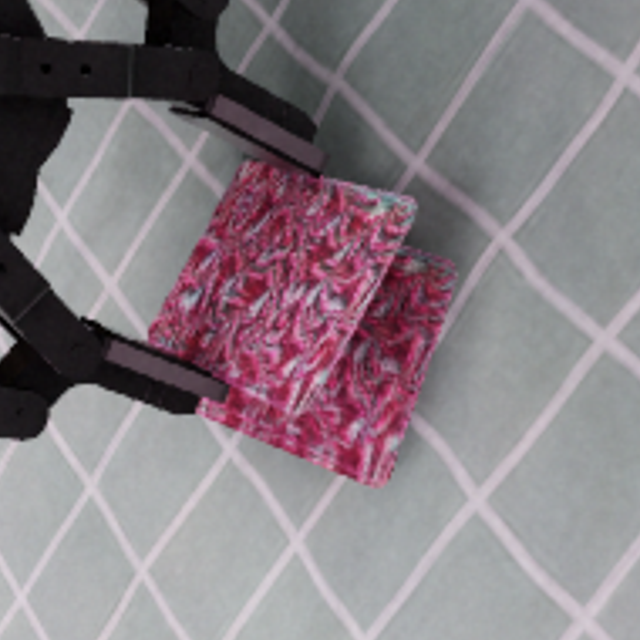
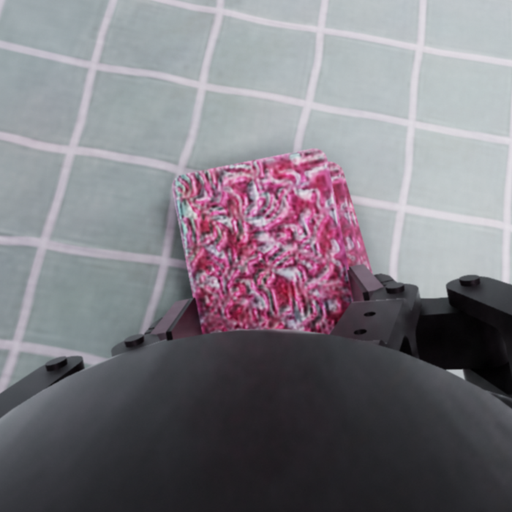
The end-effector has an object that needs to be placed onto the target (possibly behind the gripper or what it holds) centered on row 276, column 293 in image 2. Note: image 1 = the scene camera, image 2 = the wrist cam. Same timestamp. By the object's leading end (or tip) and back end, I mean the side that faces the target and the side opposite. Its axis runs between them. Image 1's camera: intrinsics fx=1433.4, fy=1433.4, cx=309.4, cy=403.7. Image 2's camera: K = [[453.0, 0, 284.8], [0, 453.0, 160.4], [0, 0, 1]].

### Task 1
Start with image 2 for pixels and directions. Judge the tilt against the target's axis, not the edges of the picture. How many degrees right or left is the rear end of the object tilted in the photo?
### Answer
12.0° left.
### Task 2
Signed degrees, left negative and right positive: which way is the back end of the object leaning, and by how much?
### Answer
-12.0°
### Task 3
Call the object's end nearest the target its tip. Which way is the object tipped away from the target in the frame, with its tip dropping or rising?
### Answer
rising
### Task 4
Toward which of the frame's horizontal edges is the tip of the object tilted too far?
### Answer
Toward the top edge
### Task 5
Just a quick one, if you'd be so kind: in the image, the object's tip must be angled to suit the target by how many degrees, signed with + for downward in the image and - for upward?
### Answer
+14.6°
